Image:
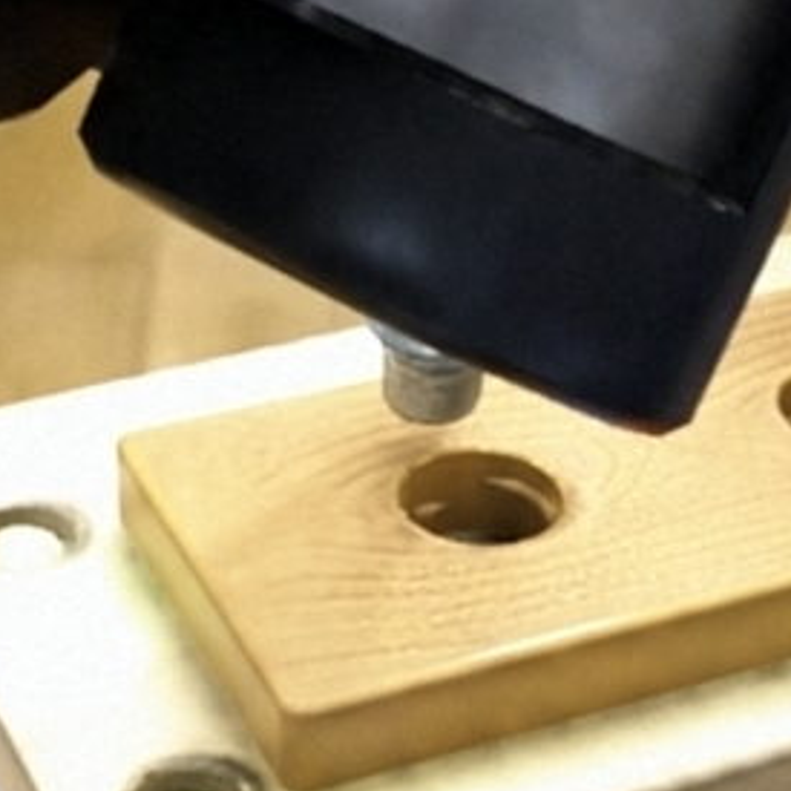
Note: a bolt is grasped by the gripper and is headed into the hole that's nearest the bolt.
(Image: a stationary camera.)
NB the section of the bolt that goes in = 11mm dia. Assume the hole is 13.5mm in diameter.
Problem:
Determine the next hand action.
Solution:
Tilt the bolt's back end 6° away from the camera, pivoting on its bottom. Move the bolt 4.6 mm right and 7.0 mm toward the camera. Then slide it straight in.
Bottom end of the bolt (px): (431, 397)
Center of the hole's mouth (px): (481, 495)
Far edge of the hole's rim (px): (483, 448)
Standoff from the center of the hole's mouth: 4.7 mm
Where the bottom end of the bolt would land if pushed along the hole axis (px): (429, 444)
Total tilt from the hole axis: 6°
